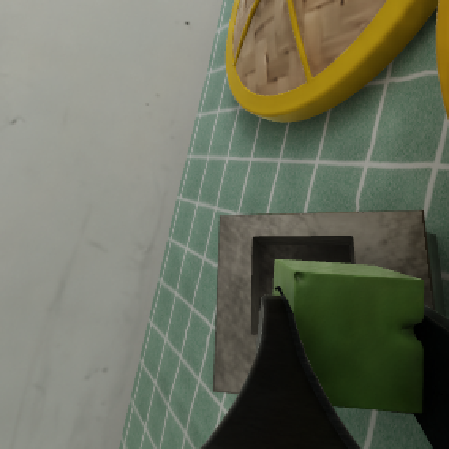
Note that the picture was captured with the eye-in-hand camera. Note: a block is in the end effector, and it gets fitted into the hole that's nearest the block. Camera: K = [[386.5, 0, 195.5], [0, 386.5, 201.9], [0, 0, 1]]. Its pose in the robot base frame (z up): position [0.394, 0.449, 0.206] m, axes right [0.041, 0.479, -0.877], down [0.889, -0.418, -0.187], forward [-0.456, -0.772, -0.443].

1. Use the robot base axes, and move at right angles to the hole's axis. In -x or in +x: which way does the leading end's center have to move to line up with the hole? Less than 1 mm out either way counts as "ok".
-x

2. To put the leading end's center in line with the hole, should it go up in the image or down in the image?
Up

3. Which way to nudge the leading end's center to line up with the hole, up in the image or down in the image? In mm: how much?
Up, 9.8 mm

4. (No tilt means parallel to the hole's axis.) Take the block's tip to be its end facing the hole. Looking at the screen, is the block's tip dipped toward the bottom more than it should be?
No

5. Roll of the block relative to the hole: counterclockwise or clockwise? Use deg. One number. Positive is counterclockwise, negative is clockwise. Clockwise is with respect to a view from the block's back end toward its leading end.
-3

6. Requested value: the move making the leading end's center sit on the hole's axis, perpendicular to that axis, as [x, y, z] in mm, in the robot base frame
[-10.2, -2.5, 4.6]

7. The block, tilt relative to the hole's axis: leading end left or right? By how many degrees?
Left, 16°

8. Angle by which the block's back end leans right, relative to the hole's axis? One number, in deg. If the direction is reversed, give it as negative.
16

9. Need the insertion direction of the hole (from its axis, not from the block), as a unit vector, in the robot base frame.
[-0.15, -0.68, -0.72]

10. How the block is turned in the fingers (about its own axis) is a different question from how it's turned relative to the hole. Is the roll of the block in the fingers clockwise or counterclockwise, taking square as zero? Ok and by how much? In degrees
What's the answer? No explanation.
Clockwise, 1°

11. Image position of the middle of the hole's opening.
(302, 285)

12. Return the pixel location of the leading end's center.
(322, 313)

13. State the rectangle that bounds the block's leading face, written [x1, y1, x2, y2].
[268, 258, 375, 368]

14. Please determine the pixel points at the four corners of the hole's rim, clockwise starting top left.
(252, 236), (354, 235), (361, 343), (250, 336)

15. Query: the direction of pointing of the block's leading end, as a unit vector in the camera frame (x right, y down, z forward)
[0.01, 0.05, 1.00]

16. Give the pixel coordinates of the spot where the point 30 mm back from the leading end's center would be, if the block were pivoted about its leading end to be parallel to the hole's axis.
(322, 310)

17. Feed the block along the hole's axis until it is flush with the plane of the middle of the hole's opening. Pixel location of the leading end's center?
(322, 313)
